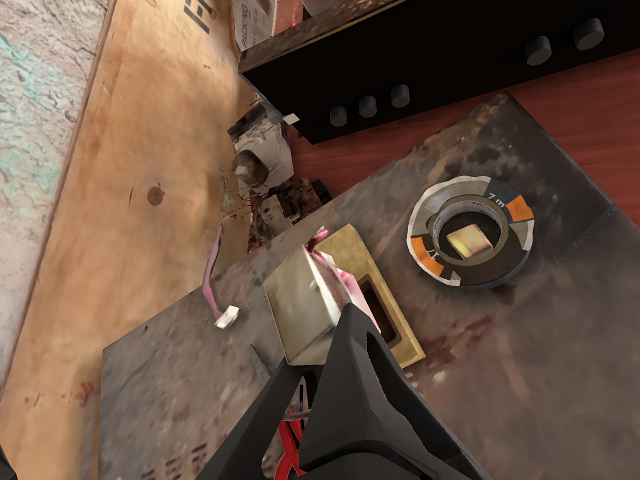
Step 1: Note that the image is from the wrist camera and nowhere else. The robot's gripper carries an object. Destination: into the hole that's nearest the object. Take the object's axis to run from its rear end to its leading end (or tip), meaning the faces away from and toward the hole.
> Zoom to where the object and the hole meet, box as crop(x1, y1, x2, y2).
crop(240, 260, 410, 430)
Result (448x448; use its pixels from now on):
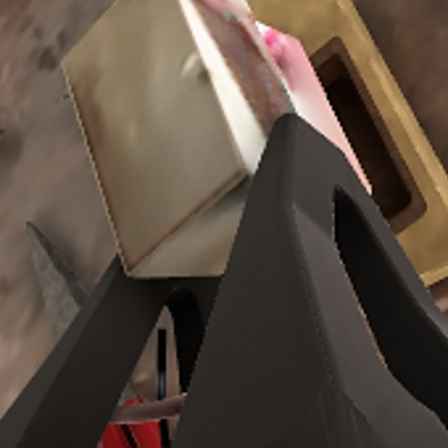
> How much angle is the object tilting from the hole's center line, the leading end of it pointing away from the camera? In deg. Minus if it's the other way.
-6
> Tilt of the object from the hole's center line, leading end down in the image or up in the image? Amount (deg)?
up, 5 degrees
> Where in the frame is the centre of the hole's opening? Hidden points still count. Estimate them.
(332, 153)
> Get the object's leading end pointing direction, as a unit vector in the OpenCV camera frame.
[0.59, 0.24, 0.77]
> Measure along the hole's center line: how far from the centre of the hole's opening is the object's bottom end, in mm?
19 mm
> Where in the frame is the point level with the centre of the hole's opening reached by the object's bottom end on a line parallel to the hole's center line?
(331, 154)
